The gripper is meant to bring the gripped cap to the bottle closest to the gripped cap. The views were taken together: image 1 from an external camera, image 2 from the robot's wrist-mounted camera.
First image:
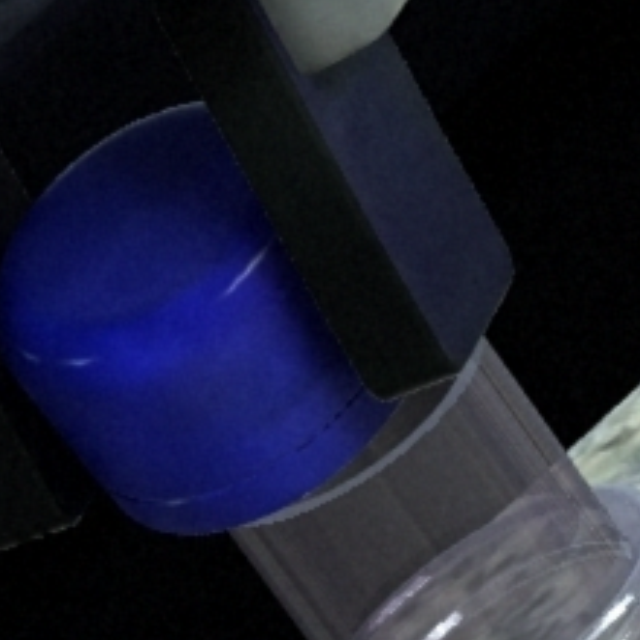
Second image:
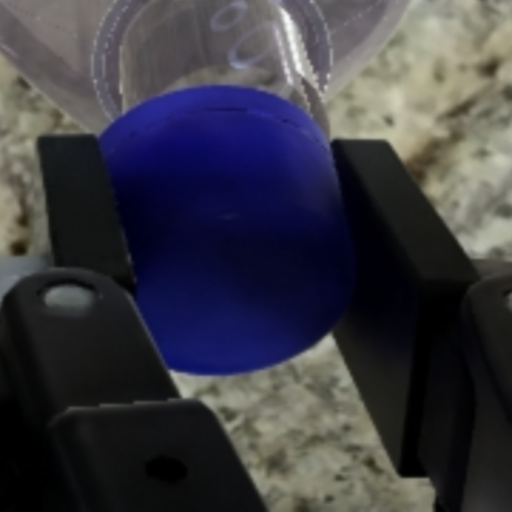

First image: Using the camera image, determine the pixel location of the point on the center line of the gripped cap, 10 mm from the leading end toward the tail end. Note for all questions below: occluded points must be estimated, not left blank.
(201, 305)
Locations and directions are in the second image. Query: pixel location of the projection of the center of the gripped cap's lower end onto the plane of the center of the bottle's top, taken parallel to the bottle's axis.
(201, 149)
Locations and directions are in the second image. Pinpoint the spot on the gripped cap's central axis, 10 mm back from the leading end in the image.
(217, 239)
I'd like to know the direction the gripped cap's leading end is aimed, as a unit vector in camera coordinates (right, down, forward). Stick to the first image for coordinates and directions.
[0.49, 0.63, 0.60]
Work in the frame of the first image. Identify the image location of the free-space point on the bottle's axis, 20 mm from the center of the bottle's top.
(206, 226)
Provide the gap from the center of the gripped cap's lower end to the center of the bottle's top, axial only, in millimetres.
6.0
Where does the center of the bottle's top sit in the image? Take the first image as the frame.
(346, 420)
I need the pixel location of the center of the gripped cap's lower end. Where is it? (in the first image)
(269, 386)
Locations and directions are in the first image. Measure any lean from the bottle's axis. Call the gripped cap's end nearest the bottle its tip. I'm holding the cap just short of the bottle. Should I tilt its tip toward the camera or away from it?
Toward the camera.
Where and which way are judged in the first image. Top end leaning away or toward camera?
toward
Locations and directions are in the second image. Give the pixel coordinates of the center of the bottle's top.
(227, 142)
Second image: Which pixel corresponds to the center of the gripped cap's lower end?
(205, 175)
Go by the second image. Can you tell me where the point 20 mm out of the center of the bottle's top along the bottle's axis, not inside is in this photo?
(246, 234)
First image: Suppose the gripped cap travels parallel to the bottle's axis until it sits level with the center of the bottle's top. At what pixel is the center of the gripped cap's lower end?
(311, 444)
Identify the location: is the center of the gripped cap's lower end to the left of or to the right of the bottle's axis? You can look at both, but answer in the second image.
left
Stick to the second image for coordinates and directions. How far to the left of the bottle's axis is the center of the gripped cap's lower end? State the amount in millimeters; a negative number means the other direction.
3.3
